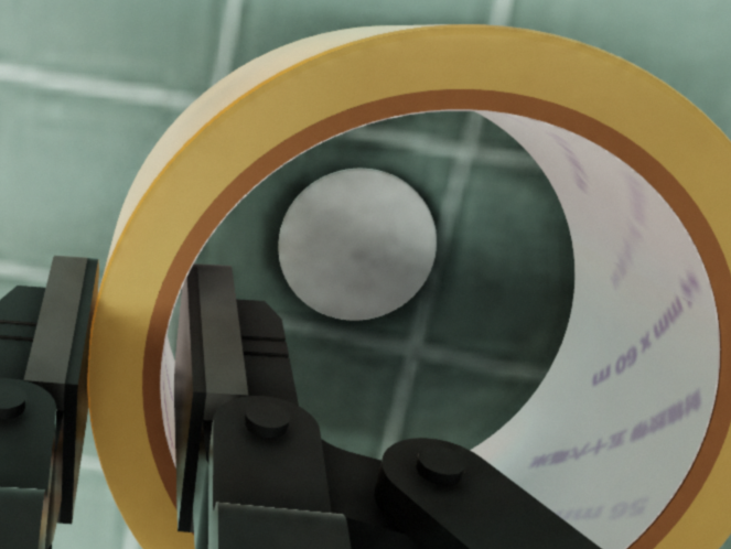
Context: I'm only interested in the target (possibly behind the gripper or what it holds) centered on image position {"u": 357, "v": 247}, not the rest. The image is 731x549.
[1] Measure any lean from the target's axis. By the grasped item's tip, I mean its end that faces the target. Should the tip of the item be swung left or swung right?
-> It should be swung right.
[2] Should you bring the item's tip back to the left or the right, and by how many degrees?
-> The right, 6°
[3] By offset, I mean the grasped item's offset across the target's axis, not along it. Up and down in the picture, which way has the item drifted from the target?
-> Down
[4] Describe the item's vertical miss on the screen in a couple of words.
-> Too far down
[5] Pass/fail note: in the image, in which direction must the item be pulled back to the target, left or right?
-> Left
